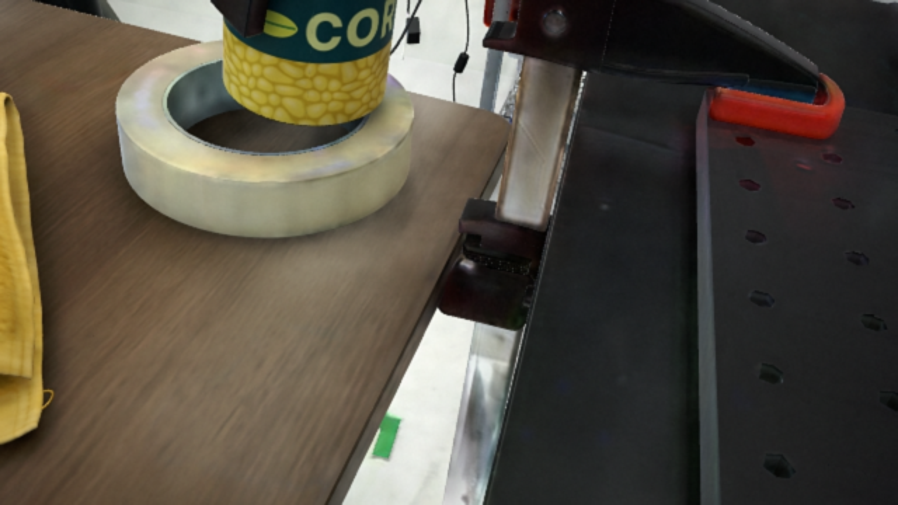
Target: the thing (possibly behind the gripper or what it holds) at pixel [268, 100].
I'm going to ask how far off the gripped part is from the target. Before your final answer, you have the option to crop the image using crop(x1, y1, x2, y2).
crop(50, 0, 520, 470)
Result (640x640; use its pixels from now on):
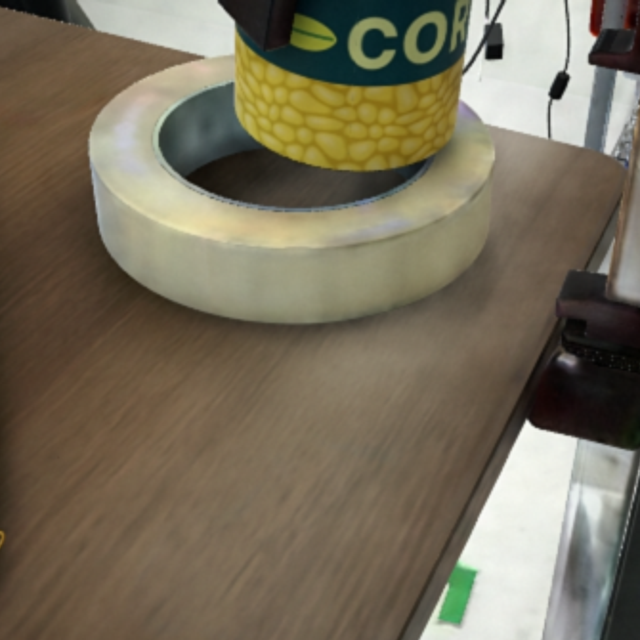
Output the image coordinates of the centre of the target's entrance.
[297, 137]
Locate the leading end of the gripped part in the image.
[346, 110]
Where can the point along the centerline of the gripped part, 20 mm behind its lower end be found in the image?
[351, 48]
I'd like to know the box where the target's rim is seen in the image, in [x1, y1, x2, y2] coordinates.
[158, 76, 430, 207]
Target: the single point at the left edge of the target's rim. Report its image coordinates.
[157, 132]
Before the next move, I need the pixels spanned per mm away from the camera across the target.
1.7
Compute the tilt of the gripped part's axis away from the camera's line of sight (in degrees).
58
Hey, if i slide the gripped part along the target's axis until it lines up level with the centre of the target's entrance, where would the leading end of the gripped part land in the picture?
[346, 124]
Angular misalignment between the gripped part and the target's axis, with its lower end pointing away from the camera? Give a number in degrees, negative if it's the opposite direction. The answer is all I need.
+4
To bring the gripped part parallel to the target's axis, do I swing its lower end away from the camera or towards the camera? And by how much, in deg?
4° towards
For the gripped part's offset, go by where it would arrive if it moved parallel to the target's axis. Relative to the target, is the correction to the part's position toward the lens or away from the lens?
Toward the lens
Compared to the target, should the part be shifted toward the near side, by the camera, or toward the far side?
Toward the near side, 8 mm.
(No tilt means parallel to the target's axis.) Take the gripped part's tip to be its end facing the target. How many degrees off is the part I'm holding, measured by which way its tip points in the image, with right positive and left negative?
-2°
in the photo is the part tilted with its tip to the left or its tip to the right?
left
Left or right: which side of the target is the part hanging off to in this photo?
right
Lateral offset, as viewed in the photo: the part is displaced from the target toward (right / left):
Right
